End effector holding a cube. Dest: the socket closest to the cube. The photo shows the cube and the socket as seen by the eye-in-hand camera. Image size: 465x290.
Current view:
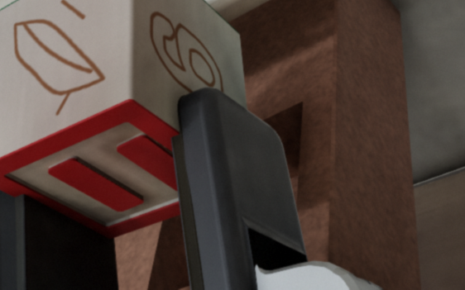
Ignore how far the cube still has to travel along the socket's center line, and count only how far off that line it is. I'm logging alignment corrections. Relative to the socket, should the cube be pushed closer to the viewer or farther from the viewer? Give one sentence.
It should be pushed farther from the viewer.
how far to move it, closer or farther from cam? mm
farther, 9 mm
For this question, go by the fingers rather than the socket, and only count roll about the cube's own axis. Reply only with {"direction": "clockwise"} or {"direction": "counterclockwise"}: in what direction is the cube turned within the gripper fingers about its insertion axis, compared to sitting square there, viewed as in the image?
{"direction": "clockwise"}
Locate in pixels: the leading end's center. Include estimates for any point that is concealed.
(173, 136)
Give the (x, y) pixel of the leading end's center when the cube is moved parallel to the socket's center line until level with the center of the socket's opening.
(256, 207)
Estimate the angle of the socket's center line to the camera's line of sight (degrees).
56.1
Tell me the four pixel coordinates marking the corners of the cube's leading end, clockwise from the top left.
(108, 96), (241, 34), (256, 188), (104, 241)
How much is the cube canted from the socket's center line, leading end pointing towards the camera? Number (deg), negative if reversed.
-16.1
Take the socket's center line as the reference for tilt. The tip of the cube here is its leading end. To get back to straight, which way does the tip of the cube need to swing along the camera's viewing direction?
Toward the camera
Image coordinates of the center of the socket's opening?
(225, 199)
